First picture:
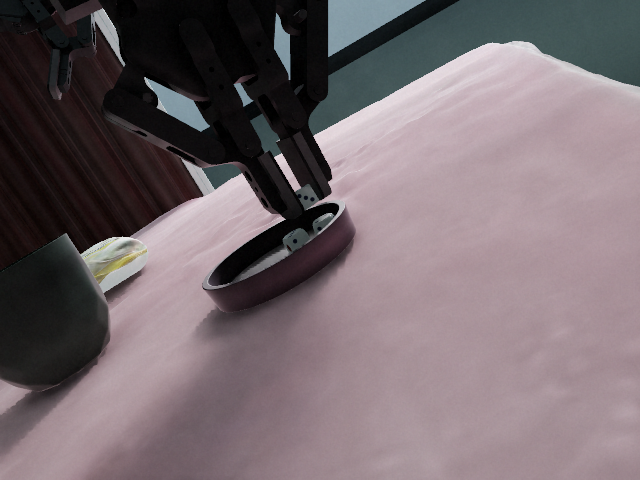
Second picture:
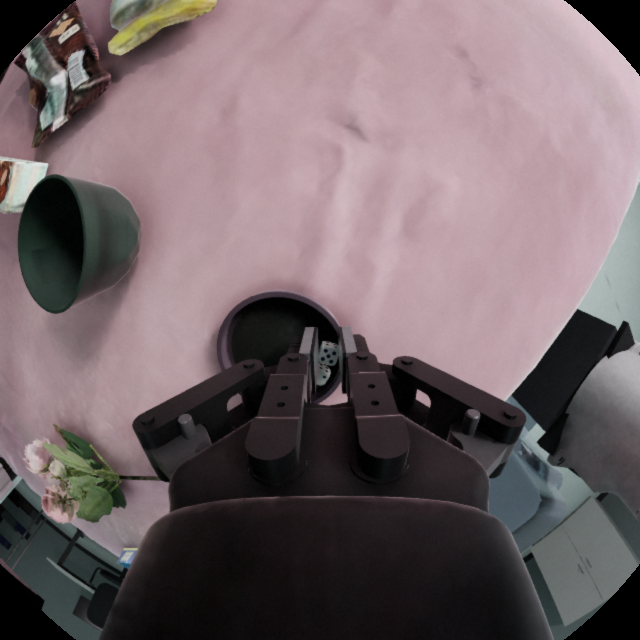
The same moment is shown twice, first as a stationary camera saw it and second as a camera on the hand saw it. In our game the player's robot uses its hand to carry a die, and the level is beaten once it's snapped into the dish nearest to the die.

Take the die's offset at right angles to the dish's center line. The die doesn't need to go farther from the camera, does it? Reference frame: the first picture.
No, it doesn't.
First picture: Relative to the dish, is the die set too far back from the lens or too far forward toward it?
Too far back from the lens, 14.8 mm.
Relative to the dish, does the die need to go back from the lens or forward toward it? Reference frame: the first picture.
Forward toward the lens, 14.8 mm.
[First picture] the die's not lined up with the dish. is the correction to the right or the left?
to the left
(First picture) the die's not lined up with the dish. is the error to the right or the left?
to the right
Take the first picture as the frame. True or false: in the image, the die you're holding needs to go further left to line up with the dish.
True
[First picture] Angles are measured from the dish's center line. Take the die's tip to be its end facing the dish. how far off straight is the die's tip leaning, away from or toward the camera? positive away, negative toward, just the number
-6.6°
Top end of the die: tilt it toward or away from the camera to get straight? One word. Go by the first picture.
toward
